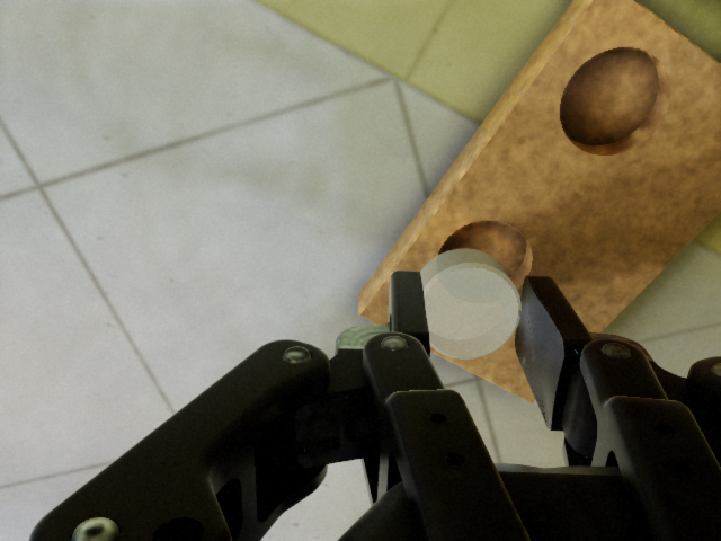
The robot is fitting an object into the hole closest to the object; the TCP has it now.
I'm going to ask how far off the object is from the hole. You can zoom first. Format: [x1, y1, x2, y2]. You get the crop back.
[300, 170, 540, 410]
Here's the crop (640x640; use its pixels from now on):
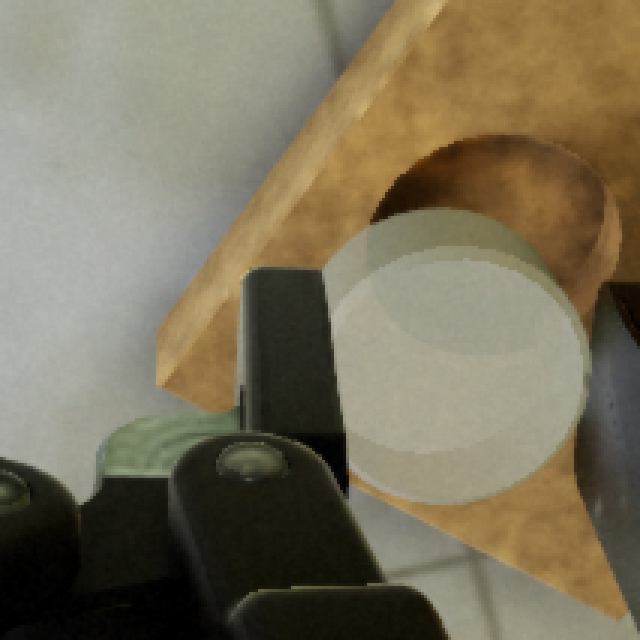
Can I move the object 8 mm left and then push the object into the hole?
Not yet. That move goes the wrong way. Swing the object's rear end 4° left and 10° away from the camera, pivoting on its leading end. Move the object 8 mm right. Then push it straight in.
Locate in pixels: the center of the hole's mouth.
(492, 248)
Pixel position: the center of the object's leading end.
(432, 333)
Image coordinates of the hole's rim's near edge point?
(463, 139)
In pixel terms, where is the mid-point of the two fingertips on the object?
(447, 362)
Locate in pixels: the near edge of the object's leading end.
(396, 214)
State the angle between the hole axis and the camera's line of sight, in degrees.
31°
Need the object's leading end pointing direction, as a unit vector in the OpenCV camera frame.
[0.00, -0.33, 0.94]
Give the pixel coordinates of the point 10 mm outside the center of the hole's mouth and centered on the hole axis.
(507, 296)
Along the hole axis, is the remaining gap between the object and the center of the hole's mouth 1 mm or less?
No
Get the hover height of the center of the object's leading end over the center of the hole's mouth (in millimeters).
13 mm
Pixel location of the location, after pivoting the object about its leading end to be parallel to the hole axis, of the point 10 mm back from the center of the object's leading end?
(445, 388)
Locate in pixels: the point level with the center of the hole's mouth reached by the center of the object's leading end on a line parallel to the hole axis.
(416, 268)
